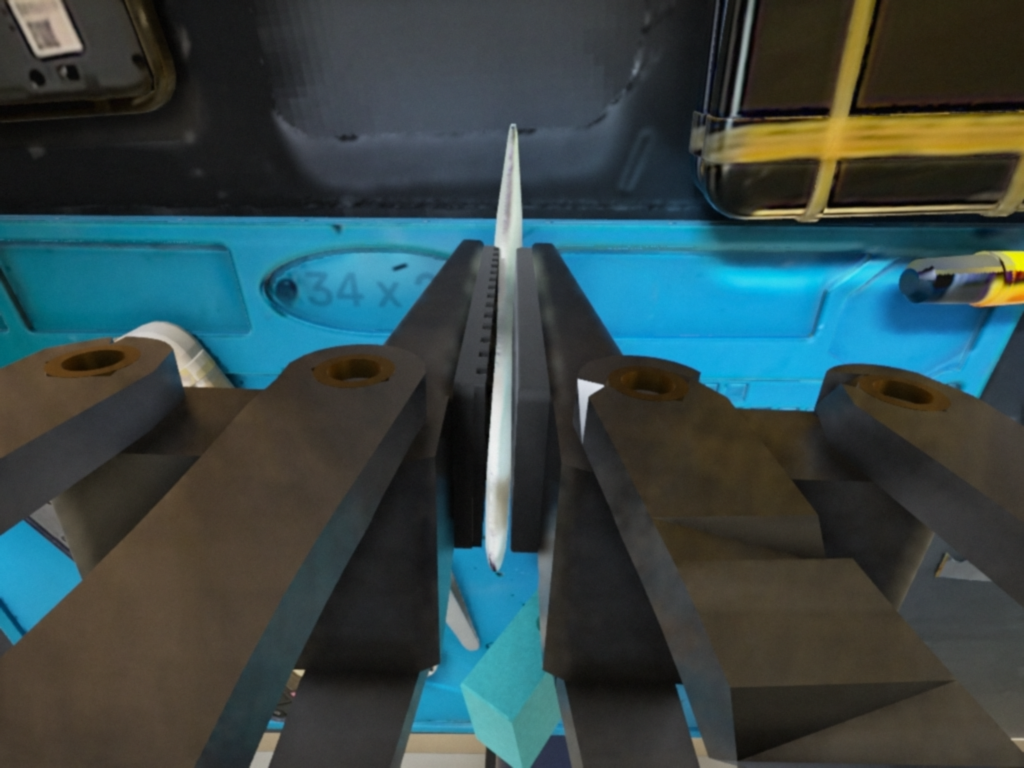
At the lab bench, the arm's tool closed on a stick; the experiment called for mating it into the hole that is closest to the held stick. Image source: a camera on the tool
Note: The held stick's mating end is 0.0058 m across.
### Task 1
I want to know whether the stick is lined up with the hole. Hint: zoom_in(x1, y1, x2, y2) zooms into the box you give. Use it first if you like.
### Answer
zoom_in(420, 500, 590, 670)
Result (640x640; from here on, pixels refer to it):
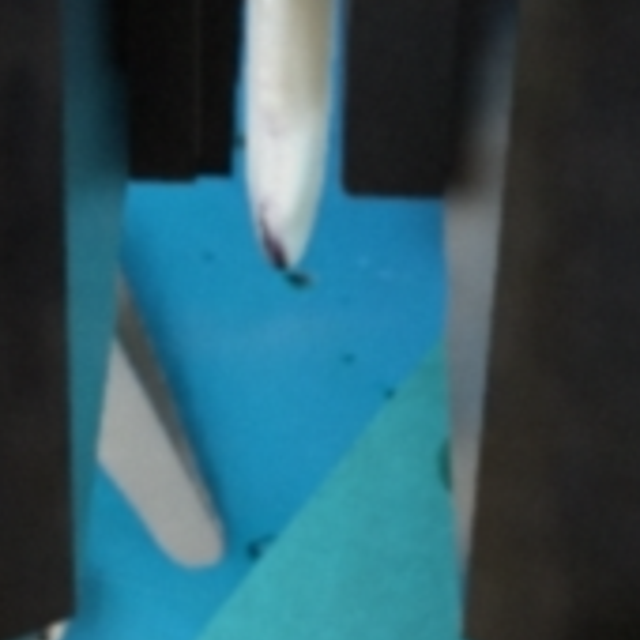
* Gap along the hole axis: 8.2 mm
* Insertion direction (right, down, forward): [0.12, 0.84, 0.53]
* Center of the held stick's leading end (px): (282, 261)
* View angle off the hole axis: 35°
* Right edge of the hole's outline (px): (525, 453)
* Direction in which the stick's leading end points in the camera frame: [-0.04, 0.82, 0.57]

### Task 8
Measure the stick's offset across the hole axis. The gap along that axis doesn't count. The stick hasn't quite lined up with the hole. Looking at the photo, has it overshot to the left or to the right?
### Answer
It has overshot to the left.

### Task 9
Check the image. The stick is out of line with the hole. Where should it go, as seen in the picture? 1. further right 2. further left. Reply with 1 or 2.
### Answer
1
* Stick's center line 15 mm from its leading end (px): (287, 132)

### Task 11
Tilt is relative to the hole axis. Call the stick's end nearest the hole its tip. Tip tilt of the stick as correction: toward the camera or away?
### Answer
As correction, the tip should be tilted 4° toward the camera.

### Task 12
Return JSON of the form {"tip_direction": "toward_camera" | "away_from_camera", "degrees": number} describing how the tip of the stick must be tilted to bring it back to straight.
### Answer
{"tip_direction": "toward_camera", "degrees": 4}
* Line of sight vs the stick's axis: 37°
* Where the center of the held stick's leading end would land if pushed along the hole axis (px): (296, 330)

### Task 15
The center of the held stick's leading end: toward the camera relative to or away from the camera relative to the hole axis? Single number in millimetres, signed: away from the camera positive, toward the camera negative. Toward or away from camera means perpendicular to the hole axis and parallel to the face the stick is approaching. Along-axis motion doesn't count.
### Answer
14.9

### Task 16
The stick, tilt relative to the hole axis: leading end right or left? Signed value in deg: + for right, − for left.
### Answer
-9

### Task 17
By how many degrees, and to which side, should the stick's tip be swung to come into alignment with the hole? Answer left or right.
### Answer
9 degrees, right
